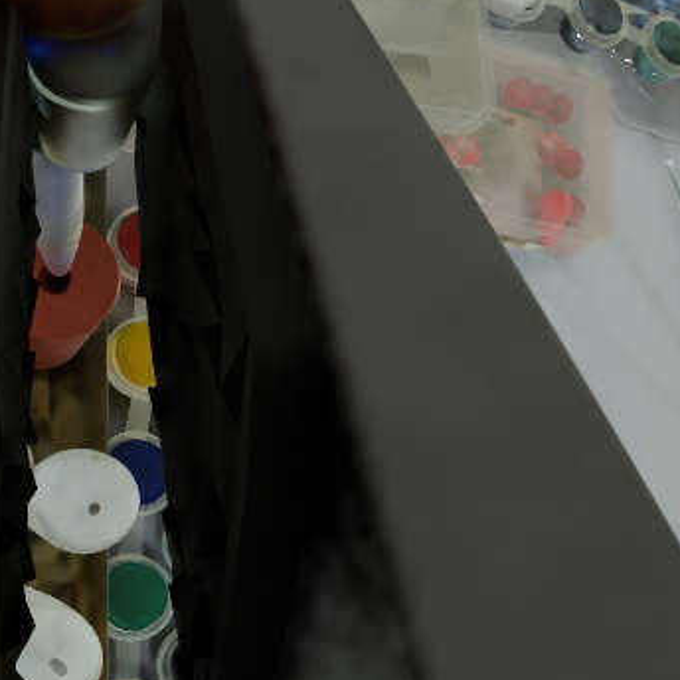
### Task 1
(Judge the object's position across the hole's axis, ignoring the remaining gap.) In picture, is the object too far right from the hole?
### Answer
Yes
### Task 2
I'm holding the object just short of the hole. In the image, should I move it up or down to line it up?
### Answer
down
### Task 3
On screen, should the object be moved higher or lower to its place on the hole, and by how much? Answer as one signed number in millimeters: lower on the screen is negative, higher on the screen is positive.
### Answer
-2 mm
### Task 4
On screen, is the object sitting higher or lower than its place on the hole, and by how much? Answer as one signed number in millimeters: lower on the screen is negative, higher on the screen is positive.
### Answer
+2 mm
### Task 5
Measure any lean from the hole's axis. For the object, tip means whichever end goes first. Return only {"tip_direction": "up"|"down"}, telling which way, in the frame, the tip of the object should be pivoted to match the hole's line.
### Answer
{"tip_direction": "up"}
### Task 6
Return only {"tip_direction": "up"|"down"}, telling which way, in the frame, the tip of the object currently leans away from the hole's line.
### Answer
{"tip_direction": "down"}
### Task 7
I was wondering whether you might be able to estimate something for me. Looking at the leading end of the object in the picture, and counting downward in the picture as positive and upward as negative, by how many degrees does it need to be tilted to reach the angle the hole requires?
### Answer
-4°
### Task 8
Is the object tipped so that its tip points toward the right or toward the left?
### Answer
Its tip points toward the left.
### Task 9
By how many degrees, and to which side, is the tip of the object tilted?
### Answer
3° to the left
